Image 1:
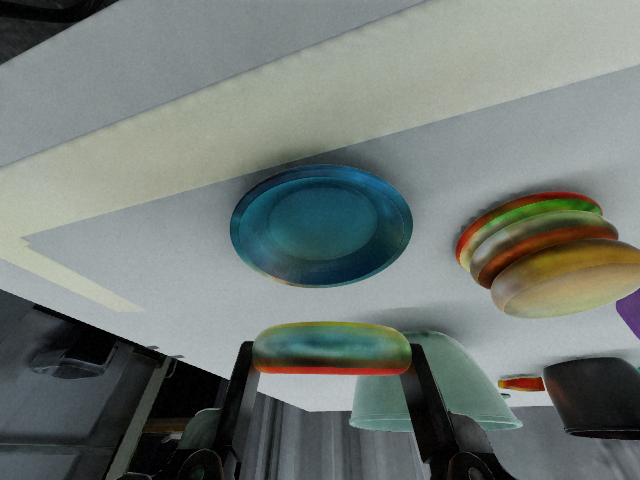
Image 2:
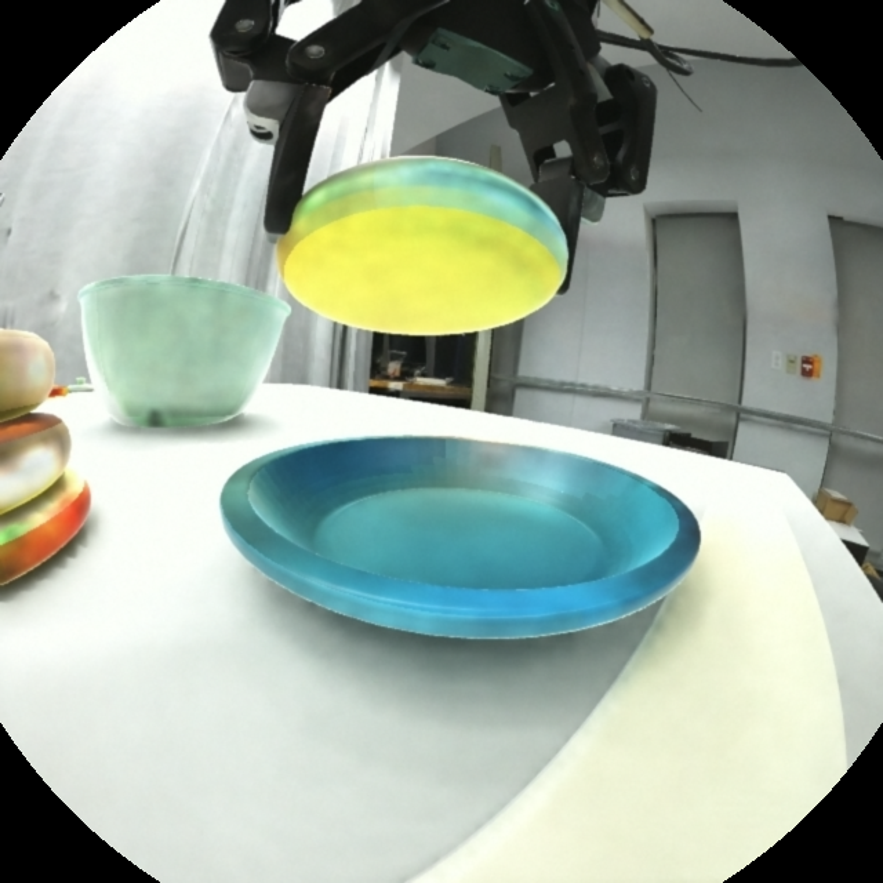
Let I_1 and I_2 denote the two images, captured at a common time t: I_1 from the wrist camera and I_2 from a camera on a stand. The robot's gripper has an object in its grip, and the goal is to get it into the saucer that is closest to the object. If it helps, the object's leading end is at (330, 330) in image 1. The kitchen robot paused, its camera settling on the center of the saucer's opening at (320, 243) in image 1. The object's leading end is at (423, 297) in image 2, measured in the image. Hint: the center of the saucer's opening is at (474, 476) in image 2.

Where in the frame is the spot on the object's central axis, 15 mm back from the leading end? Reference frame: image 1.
(330, 363)
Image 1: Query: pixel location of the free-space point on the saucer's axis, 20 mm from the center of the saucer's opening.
(320, 272)
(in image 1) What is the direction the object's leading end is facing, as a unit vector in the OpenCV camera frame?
[0.02, -0.87, 0.48]
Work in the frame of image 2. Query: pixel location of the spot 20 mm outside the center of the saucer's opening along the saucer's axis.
(484, 381)
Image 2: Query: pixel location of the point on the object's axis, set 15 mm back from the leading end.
(423, 249)
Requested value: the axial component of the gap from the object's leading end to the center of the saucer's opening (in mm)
40.0 mm
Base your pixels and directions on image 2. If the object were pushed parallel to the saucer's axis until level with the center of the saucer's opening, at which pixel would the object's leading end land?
(410, 453)
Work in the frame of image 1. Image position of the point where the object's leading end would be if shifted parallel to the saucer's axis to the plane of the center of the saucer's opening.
(329, 266)
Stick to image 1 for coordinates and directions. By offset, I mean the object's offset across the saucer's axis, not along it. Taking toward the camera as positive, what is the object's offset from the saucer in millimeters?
-22.3 mm
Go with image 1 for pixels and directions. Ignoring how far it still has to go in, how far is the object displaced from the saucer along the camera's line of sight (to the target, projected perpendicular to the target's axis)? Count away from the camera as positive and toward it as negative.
+22.3 mm
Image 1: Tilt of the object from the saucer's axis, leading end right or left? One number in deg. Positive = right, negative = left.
1
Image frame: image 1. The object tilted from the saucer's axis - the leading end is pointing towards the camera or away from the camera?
towards
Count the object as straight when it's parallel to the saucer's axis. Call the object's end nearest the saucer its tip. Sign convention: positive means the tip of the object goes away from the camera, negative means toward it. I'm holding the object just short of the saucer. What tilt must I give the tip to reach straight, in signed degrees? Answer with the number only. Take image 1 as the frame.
14
